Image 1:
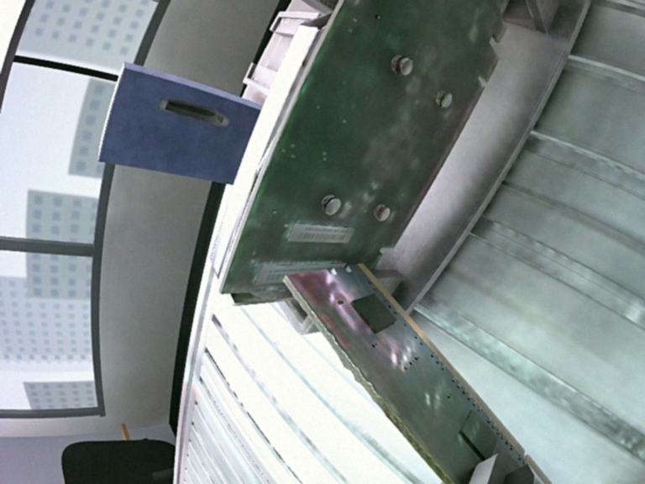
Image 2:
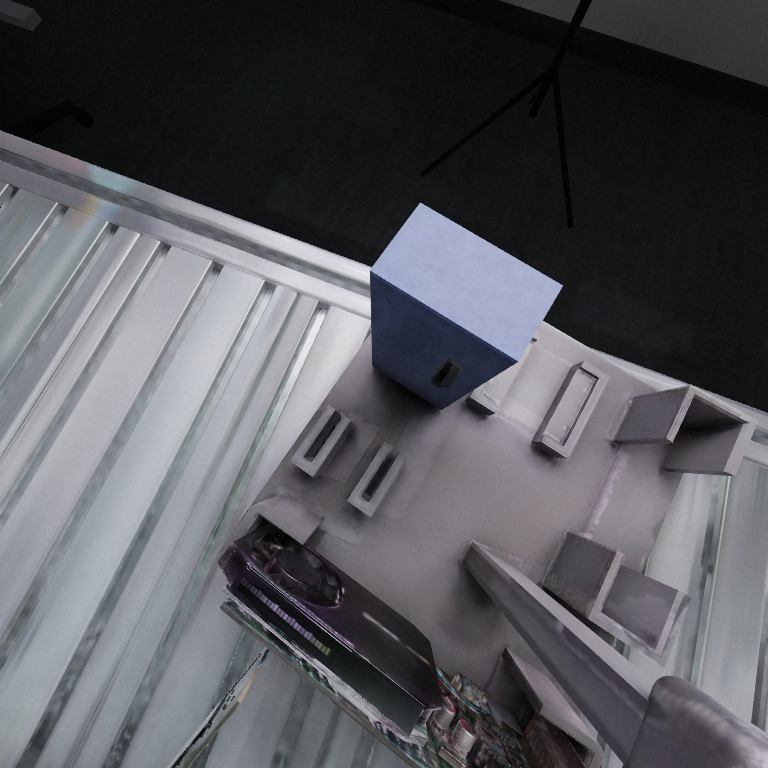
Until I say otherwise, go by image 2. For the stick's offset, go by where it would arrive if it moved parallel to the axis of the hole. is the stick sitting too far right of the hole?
no

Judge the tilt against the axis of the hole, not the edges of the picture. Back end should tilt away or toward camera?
toward

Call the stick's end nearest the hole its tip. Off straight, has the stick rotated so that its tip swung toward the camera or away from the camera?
Toward the camera

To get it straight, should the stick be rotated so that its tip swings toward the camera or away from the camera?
Away from the camera

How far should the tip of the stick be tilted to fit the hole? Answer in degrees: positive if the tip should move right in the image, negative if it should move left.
-7.1°

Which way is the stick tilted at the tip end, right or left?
Right

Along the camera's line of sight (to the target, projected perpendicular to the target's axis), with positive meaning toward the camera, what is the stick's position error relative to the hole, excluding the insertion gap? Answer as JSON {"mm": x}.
{"mm": -2.1}
